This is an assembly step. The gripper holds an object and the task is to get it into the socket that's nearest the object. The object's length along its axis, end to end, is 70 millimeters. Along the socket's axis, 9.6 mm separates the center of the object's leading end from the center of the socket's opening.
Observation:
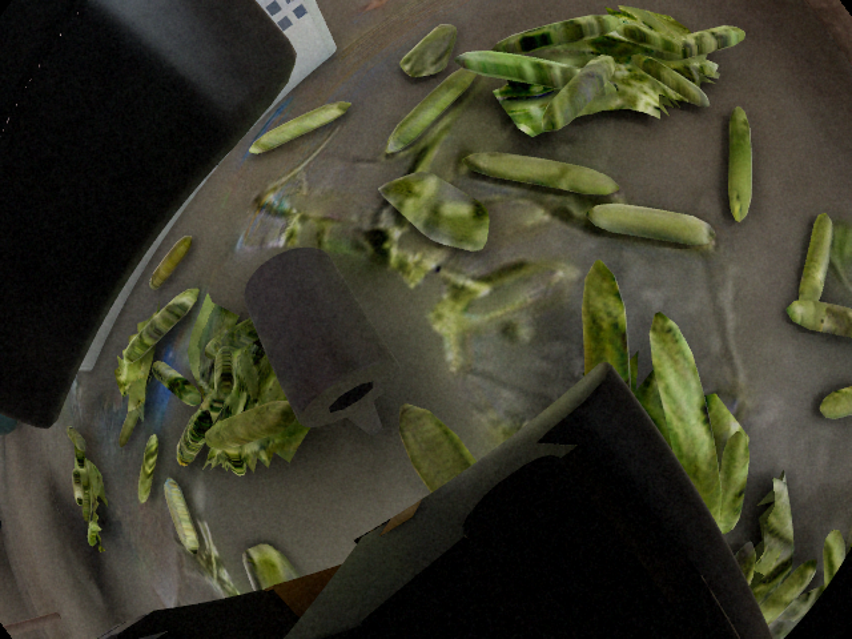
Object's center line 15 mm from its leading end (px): [437, 454]
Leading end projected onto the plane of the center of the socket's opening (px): [383, 375]
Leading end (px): [402, 405]
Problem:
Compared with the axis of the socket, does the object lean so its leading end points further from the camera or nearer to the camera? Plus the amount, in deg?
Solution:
1° nearer
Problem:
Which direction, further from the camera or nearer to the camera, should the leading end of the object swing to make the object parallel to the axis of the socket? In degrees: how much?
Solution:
1° further
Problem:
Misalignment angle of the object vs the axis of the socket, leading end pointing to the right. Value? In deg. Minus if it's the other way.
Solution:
-1
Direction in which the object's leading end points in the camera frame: [-0.57, -0.75, 0.34]
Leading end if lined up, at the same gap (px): [369, 428]
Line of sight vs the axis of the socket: 73°
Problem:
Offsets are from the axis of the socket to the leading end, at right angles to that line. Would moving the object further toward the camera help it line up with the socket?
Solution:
No
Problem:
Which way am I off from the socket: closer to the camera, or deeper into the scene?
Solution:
Closer to the camera.
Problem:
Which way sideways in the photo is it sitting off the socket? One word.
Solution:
right
